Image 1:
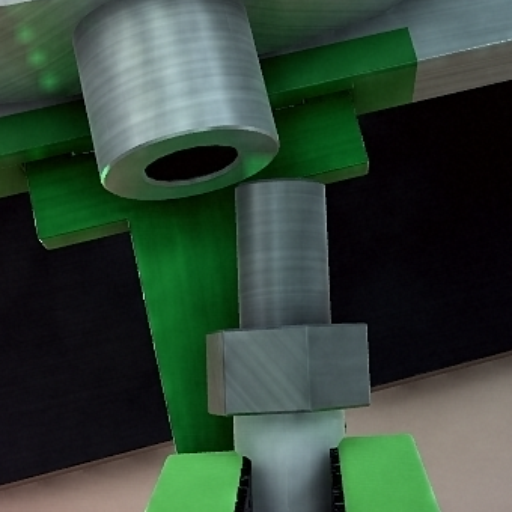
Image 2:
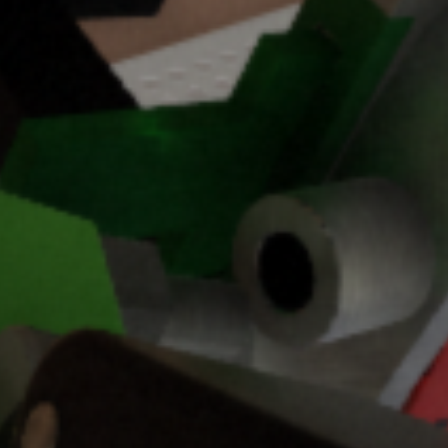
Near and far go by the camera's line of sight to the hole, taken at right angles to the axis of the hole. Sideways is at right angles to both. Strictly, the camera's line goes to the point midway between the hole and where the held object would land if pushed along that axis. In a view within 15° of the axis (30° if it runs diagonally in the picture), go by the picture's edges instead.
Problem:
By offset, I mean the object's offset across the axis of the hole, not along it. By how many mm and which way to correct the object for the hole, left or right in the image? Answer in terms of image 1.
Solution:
9 mm left

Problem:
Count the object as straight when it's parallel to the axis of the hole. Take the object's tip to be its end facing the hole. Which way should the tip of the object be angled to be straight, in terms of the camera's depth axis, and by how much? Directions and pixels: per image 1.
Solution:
Away from the camera, 10°

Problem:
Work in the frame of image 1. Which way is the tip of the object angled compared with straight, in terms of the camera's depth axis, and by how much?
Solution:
Toward the camera, 10°

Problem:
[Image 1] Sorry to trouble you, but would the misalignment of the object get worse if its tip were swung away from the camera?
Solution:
No

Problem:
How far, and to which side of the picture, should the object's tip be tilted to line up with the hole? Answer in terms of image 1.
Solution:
11° to the left
